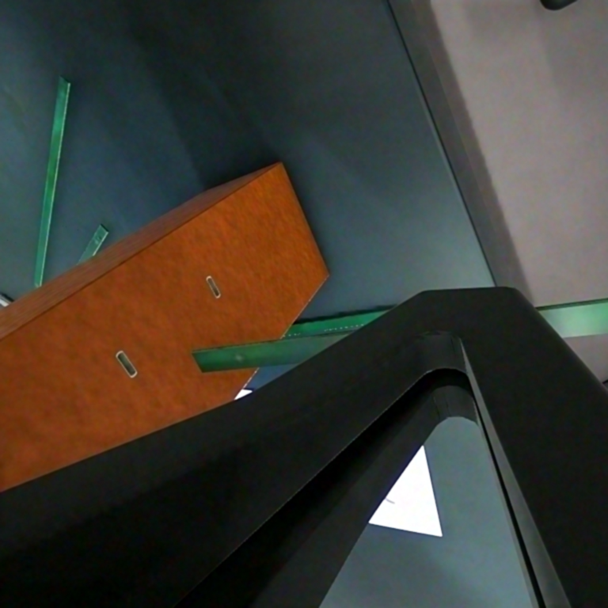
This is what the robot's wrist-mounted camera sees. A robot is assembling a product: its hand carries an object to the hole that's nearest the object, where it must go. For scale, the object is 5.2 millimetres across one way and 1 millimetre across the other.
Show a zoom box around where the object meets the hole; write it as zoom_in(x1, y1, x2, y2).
zoom_in(40, 210, 370, 540)
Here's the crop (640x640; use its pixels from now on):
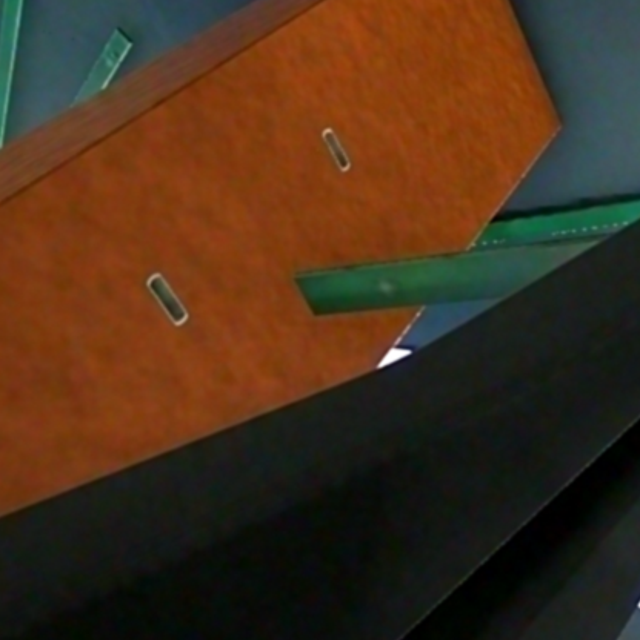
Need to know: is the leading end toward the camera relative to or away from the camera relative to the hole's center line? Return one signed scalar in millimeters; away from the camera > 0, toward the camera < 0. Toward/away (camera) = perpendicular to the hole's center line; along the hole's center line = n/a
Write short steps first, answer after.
Leading end at (306, 294), hole at (167, 299)
Gap along the axis ≈ 22.6 mm
Pushed straight in, it lands at (166, 305)
Its miss has a component of 1.1 px toward the camera
Scale that way ≈ 8.06 px/mm
Offset = 1.1 / 8.06 = 0.1 mm
Answer: -0.1
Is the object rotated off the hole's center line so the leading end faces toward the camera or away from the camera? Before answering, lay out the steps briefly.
If it were straight, the object would be seen about 42° from end-on
It's seen about 52° from end-on
Its back end leans 52 - 42 = 10° away from the camera, so its leading end points toward the camera
Answer: Toward
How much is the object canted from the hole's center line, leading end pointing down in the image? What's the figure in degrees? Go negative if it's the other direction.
+1
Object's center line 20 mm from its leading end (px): (489, 273)
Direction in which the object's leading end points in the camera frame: [-0.90, 0.14, 0.40]
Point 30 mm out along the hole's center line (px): (361, 282)
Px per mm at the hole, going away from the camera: 8.0
